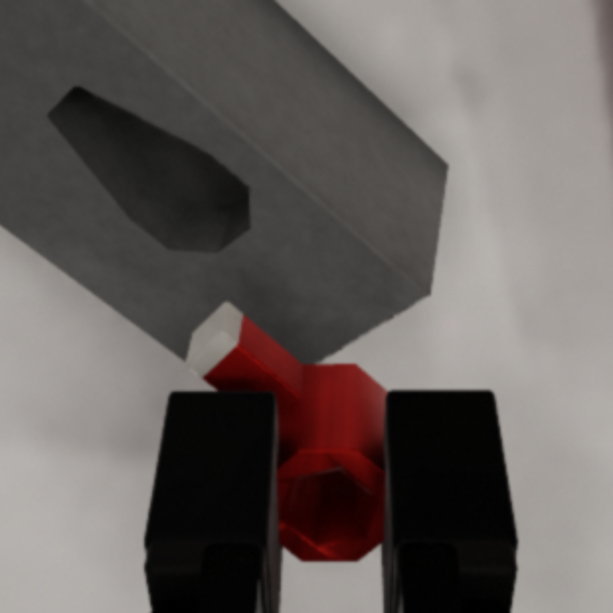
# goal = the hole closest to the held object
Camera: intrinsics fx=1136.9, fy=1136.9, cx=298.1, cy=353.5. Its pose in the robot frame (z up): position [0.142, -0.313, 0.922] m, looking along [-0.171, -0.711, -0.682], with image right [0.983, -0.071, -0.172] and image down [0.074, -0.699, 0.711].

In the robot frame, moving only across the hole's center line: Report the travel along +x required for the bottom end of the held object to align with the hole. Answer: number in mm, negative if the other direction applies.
-17.7
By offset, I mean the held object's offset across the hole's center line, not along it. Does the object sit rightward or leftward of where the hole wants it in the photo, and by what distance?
Rightward, 19.9 mm
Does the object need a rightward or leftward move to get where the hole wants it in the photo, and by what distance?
Leftward, 19.9 mm
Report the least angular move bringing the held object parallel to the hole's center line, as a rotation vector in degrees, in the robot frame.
[16, -9, 0]
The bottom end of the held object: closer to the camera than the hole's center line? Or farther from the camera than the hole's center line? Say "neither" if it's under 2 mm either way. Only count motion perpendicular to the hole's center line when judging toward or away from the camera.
farther
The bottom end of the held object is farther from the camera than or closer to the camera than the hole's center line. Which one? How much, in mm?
farther, 2.8 mm
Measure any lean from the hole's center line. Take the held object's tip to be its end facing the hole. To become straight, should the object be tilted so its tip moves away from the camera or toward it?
It should be tilted so its tip moves toward the camera.
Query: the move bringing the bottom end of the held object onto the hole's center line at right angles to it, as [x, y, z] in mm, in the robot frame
[-17.7, 9.6, 0.0]
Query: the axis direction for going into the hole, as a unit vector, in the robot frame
[0.00, 0.00, -1.00]
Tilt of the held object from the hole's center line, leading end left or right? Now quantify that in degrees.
left, 3°
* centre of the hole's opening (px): (150, 173)
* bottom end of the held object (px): (294, 387)
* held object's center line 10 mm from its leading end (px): (290, 446)
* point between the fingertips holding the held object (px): (329, 447)
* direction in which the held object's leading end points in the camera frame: [0.03, -0.49, 0.87]
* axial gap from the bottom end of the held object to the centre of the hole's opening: 19.2 mm
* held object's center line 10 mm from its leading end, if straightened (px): (274, 469)
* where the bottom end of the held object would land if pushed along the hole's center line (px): (325, 254)
